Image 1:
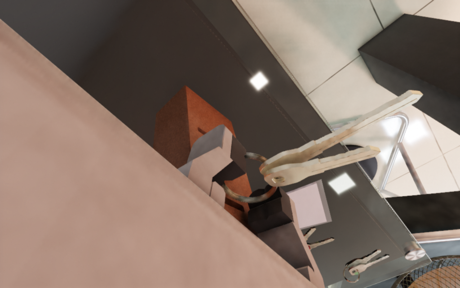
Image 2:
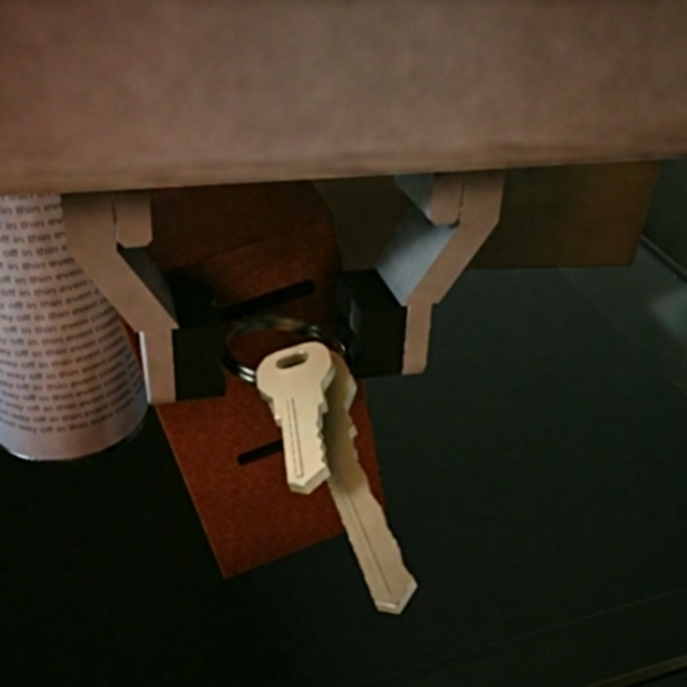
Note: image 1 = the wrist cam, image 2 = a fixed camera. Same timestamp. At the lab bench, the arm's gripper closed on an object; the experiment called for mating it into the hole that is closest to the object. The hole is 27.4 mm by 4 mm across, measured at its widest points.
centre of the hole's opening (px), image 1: [226, 200]
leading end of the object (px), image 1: [224, 189]
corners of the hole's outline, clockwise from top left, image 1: [204, 186], [243, 205], [244, 212], [205, 194]
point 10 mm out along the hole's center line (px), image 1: [242, 189]
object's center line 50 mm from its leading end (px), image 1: [328, 143]
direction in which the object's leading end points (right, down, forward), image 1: [-0.82, 0.43, 0.39]
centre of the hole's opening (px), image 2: [254, 305]
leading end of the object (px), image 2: [274, 320]
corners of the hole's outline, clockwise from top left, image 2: [190, 319], [313, 277], [316, 292], [195, 333]
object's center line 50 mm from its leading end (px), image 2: [322, 466]
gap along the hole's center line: 2.3 mm
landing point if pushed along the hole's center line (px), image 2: [271, 314]
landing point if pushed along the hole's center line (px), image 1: [220, 192]
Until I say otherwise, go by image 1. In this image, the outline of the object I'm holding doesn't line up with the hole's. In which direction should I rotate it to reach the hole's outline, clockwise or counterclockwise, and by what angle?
Counterclockwise, 22°.
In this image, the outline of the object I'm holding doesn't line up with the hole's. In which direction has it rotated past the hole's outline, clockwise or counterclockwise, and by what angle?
Clockwise, 22°.
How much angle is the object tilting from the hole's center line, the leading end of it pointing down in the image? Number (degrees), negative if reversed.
-9
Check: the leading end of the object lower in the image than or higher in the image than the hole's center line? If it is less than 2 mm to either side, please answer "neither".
higher
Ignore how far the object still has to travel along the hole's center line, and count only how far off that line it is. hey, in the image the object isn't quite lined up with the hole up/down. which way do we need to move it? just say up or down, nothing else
down
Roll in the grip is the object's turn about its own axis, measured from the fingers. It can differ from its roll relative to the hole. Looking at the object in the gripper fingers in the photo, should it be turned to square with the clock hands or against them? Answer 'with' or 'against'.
against
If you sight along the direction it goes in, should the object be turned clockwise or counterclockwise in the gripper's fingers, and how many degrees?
Counterclockwise, 9 degrees
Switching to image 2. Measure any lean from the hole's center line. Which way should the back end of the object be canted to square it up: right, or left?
It should be canted right.
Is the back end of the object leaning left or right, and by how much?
Left, 5°
